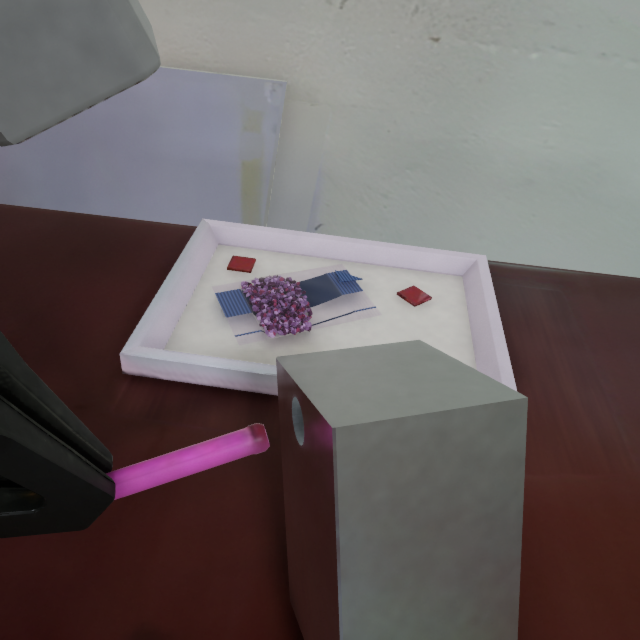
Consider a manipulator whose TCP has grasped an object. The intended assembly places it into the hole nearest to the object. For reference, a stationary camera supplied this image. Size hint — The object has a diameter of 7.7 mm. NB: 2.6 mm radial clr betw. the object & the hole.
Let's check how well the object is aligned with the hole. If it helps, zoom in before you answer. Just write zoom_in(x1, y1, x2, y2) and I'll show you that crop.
zoom_in(160, 330, 330, 500)
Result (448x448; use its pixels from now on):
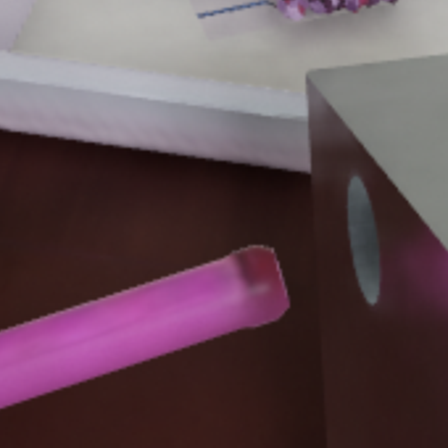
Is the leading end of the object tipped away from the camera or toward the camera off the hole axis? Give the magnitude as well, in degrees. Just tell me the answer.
Toward, 11 degrees
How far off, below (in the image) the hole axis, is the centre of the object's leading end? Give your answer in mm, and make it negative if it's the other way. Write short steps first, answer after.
Leading end at (281, 277), hole at (363, 239)
Gap along the axis ≈ 8.2 mm
Pushed straight in, it lands at (360, 264)
Its miss has a component of 24.4 px down in the image
Scale that way ≈ 9.96 px/mm
Offset = 24.4 / 9.96 = 2.4 mm
Answer: +2.4
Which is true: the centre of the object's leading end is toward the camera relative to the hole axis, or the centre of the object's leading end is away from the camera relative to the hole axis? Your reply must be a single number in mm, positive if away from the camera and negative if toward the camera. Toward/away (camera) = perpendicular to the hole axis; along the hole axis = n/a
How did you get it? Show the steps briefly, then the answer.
Leading end at (281, 277), hole at (363, 239)
Gap along the axis ≈ 8.2 mm
Pushed straight in, it lands at (360, 264)
Its miss has a component of 6.7 px away from the camera
Scale that way ≈ 2.06 px/mm
Offset = 6.7 / 2.06 = 3.3 mm
Answer: +3.3
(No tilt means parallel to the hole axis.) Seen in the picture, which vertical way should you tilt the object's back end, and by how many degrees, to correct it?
Up, 9°
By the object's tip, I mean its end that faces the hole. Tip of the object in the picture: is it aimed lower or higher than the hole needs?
higher
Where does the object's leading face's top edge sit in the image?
(270, 240)
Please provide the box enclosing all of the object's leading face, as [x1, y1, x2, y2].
[270, 240, 292, 314]
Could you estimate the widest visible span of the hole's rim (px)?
130 px
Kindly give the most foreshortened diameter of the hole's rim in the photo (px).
27 px
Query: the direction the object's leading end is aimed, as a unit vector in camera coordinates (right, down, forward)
[0.95, -0.29, 0.11]
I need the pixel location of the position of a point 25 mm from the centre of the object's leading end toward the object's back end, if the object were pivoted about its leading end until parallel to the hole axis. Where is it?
(28, 316)
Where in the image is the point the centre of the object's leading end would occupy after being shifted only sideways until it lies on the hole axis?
(283, 251)
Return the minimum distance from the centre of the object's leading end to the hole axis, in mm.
4.1 mm
